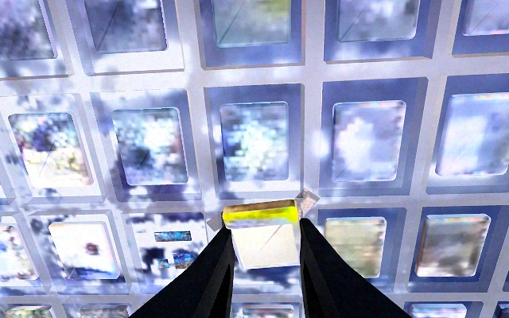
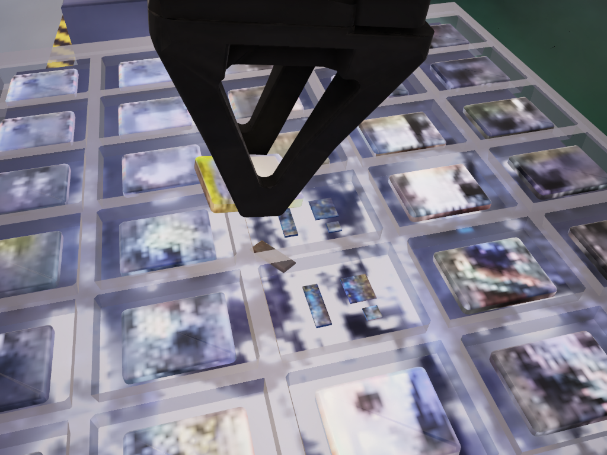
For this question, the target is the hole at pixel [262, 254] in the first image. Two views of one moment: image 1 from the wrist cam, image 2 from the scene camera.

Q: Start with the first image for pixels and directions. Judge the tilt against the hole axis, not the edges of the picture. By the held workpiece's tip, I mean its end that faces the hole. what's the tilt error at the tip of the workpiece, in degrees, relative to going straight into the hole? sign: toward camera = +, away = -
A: +13°
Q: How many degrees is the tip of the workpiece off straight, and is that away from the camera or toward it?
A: 13°, toward the camera
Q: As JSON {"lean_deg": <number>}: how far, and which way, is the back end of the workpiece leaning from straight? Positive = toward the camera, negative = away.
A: {"lean_deg": -13}
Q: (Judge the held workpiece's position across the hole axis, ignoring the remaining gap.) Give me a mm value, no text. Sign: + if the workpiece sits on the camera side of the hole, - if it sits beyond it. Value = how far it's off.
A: 21.1
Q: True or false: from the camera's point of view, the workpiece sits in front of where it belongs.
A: True
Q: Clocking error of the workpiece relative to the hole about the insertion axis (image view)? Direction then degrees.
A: CCW 7 deg
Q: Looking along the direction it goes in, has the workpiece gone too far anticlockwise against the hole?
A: Yes
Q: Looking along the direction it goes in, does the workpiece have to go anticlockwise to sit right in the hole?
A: No
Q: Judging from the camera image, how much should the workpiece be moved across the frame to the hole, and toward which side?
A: 1.6 mm toward the left
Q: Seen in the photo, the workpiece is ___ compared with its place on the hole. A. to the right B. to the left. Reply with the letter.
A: A
